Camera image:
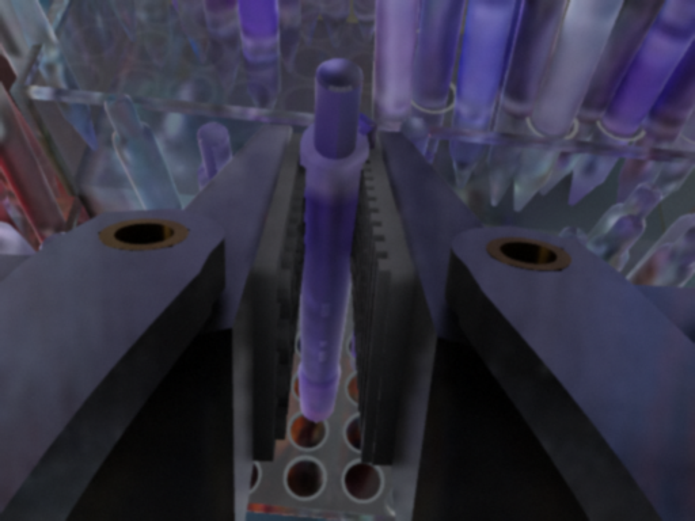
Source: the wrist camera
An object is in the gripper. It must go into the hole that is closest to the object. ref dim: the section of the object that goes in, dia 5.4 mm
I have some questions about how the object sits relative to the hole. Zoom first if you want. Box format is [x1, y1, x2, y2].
[280, 360, 420, 500]
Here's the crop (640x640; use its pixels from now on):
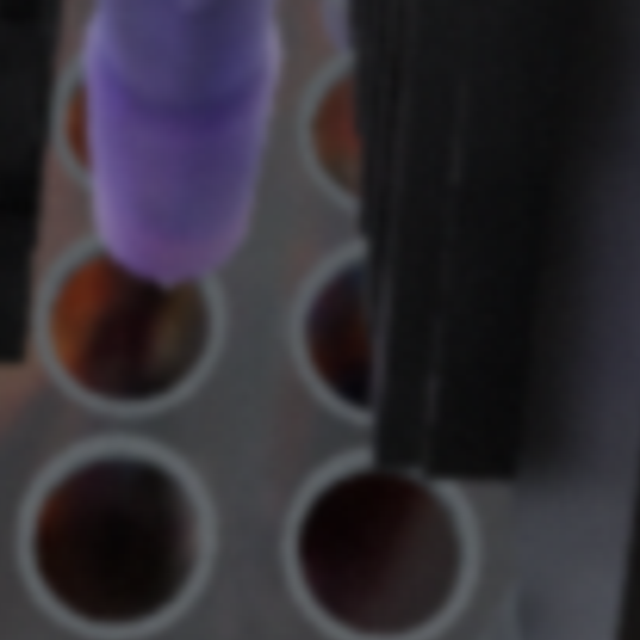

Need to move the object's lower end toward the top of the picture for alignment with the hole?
no

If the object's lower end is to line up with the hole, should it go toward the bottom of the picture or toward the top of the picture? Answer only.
down

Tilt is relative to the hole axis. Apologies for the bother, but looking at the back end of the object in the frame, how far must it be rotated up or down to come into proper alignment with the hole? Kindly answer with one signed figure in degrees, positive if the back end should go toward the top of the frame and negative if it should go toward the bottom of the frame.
-2°

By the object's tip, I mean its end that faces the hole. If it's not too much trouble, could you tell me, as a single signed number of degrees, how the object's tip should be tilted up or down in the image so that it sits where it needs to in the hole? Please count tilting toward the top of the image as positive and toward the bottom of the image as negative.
+2°

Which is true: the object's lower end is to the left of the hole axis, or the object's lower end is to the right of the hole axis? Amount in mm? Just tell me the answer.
right, 2.5 mm
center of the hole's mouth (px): (130, 318)
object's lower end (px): (167, 276)
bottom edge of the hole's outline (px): (127, 401)
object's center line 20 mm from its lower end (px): (173, 186)
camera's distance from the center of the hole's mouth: 21.1 cm
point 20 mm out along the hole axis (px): (131, 244)
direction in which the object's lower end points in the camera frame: [-0.06, 0.52, 0.85]
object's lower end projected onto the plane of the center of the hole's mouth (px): (166, 287)
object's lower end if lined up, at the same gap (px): (130, 308)
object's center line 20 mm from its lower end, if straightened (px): (172, 197)
